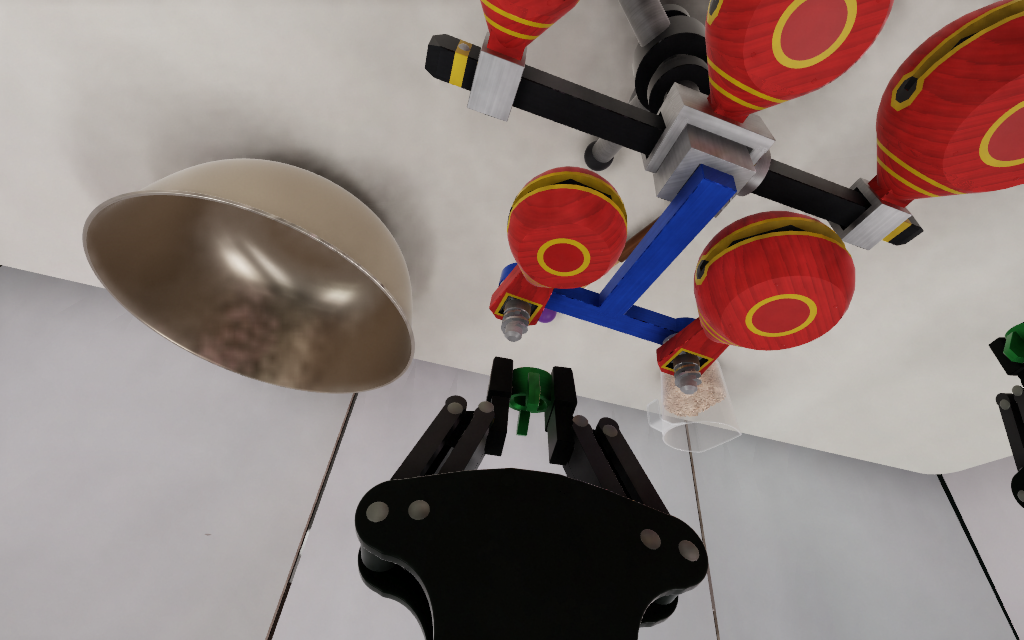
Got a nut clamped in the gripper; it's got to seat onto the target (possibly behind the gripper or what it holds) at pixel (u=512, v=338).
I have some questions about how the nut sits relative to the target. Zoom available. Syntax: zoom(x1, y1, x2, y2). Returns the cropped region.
zoom(450, 310, 610, 470)
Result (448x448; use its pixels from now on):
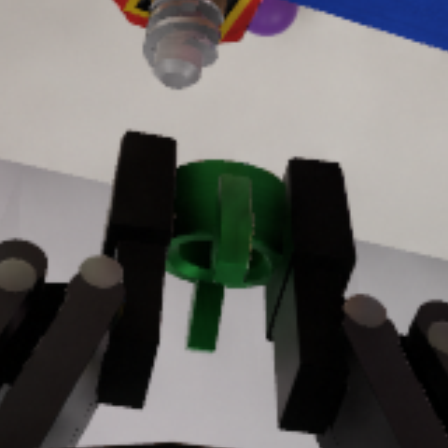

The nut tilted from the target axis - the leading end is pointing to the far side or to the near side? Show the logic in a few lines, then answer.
If it were straight, the nut would be seen about 59° from end-on
It's seen about 63° from end-on
Its back end leans 63 - 59 = 4° to the far side, so its leading end points to the near side
=> near side

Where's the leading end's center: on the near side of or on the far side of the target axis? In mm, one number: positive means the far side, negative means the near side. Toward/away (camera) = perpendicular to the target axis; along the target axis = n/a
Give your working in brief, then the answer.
Leading end at [226, 188], target at [176, 80]
Gap along the axis ≈ 13.7 mm
Pushed straight on, it lands at [234, 107]
Its miss has a component of 19.5 px to the far side
Scale that way ≈ 3.99 px/mm
Offset = 19.5 / 3.99 = 4.9 mm
=> 4.9

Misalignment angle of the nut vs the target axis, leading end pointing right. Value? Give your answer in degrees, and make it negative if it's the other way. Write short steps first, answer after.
Leading end at [226, 188]
10 mm back along its center line: [219, 255]
If it were straight, that would be at [220, 253]
The difference has a component of 0.3 px left
At about 7.49 px/mm, that's 0.3 / 7.49 = 0.0 mm
Its back end leans asin(0.0 / 10) = 0° that way
=> 0
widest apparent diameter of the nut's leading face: 130 px
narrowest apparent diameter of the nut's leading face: 59 px
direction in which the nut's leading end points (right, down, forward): [0.12, -0.82, 0.56]
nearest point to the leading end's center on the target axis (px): [165, 162]
